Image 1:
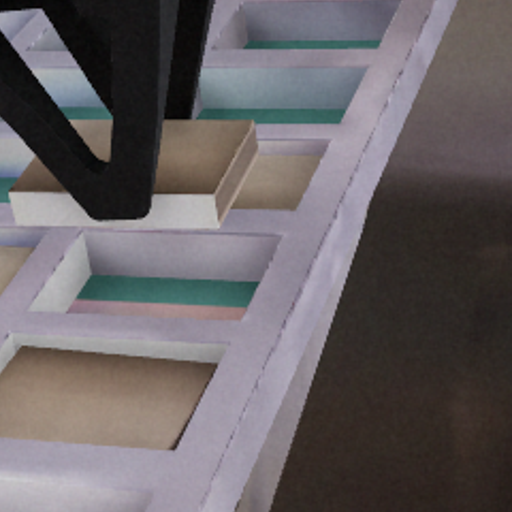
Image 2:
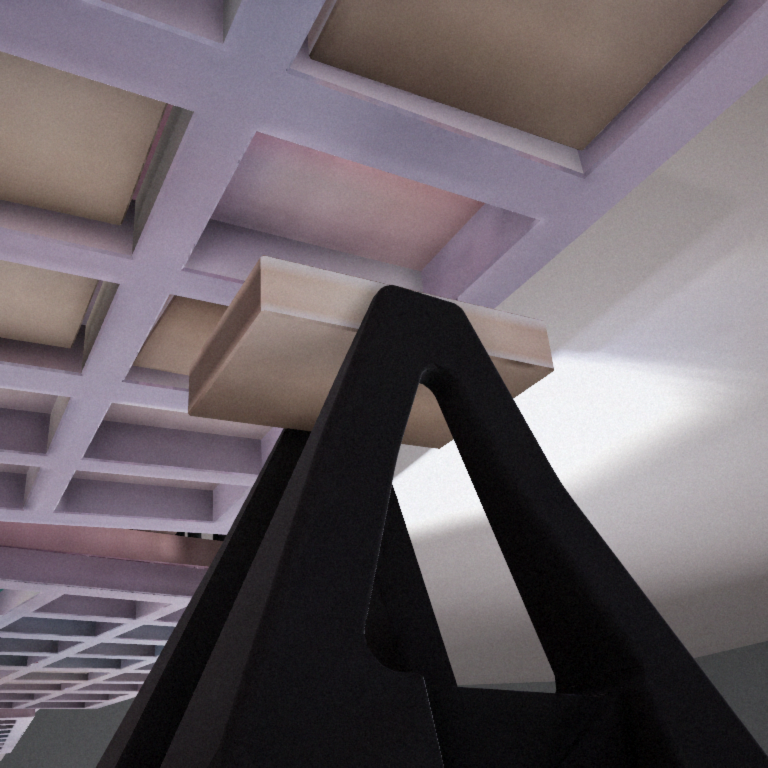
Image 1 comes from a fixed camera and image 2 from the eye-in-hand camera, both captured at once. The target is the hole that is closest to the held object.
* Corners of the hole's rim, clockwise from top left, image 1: (82, 229), (283, 236), (240, 321), (24, 310)
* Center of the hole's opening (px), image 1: (156, 272)
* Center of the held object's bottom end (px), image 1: (139, 189)
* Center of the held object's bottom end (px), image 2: (364, 343)
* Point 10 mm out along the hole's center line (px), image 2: (361, 287)
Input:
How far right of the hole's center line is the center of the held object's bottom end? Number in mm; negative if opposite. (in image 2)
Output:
-0.3
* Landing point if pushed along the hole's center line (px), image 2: (355, 238)
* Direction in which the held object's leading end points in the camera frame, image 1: [0.15, 0.86, 0.48]
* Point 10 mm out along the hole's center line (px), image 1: (150, 238)
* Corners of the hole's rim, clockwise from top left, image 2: (255, 130), (538, 218), (427, 322), (182, 269)
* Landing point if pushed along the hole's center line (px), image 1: (153, 269)
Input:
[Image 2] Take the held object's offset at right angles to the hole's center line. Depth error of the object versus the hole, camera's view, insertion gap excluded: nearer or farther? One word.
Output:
nearer
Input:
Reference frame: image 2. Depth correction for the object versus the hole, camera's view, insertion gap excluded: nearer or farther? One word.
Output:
farther
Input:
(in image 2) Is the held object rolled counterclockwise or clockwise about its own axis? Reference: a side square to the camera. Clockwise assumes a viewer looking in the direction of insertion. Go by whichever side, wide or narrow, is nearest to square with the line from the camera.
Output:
Clockwise
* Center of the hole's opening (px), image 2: (357, 244)
